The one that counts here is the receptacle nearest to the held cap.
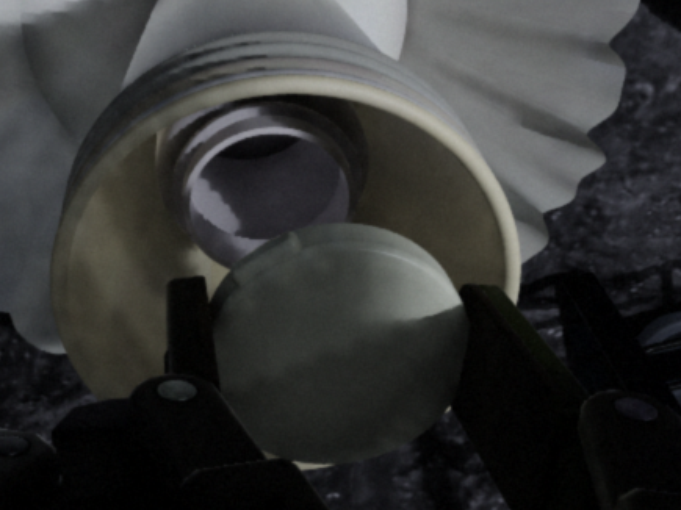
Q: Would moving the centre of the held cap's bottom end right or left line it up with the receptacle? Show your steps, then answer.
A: Leading end at (330, 335), receptacle at (284, 295)
Gap along the axis ≈ 15.7 mm
Pushed straight in, it lands at (320, 284)
Its miss has a component of 36.7 px right
Scale that way ≈ 5.54 px/mm
Offset = 36.7 / 5.54 = 6.6 mm
Final answer: left
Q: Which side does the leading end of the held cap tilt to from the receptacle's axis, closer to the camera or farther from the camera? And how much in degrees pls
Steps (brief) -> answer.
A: If it were straight, the held cap would be seen about 36° from end-on
It's seen about 36° from end-on
Its back end leans 36 - 36 = 0°
Final answer: 0°
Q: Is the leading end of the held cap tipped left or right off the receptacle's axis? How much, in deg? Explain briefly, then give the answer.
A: Leading end at (330, 335)
10 mm back along its center line: (340, 371)
If it were straight, that would be at (338, 372)
The difference has a component of 2.8 px right
At about 6.36 px/mm, that's 2.8 / 6.36 = 0.4 mm
Its back end leans asin(0.4 / 10) = 2° that way, so its leading end points left
Final answer: left, 2°
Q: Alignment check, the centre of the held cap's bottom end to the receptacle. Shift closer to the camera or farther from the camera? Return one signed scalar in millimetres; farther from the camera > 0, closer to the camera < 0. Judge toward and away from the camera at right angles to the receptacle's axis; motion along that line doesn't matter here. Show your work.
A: Leading end at (330, 335), receptacle at (284, 295)
Gap along the axis ≈ 15.7 mm
Pushed straight in, it lands at (320, 284)
Its miss has a component of 5.3 px closer to the camera
Scale that way ≈ 4.64 px/mm
Offset = 5.3 / 4.64 = 1.1 mm
Final answer: 1.1
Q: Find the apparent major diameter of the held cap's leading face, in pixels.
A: 260 px
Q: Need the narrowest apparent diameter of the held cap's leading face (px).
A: 212 px
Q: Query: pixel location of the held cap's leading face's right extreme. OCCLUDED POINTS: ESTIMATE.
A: (459, 311)
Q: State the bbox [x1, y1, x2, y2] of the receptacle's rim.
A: [67, 94, 502, 461]
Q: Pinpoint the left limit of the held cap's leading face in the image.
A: (203, 358)
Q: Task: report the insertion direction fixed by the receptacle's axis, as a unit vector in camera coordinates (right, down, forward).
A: [0.02, -0.44, 0.90]
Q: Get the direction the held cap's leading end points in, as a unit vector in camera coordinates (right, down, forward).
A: [-0.02, -0.44, 0.90]
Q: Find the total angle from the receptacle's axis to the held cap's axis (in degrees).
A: 3°
